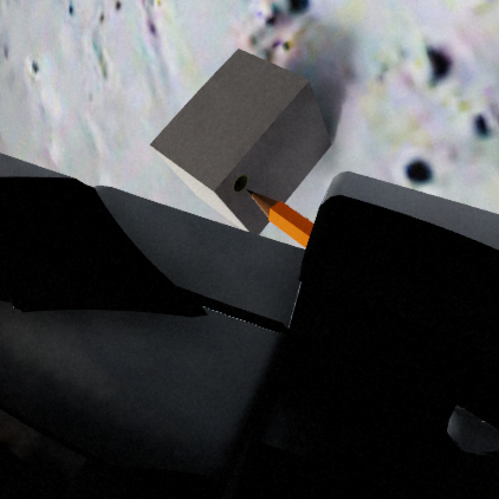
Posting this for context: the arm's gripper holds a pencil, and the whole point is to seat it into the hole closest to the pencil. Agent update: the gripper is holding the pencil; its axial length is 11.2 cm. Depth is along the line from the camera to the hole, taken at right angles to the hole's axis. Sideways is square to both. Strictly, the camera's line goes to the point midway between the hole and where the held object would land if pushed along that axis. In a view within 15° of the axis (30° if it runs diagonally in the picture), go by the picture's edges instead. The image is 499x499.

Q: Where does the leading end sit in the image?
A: (246, 189)
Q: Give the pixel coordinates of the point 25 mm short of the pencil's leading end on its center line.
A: (295, 224)
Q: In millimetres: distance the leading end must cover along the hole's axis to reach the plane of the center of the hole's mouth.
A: 0.1 mm
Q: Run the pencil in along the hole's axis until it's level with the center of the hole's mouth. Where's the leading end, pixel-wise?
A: (246, 189)
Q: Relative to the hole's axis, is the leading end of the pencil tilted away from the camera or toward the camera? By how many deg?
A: away, 14 degrees
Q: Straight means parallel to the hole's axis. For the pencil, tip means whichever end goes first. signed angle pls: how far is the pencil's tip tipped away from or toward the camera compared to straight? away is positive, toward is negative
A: +14°
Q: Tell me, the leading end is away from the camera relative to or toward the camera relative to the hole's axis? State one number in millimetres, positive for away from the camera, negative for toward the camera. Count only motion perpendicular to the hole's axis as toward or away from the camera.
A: 4.6
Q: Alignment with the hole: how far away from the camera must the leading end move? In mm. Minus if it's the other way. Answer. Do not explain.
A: -4.6
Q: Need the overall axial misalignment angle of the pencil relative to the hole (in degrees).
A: 15 degrees
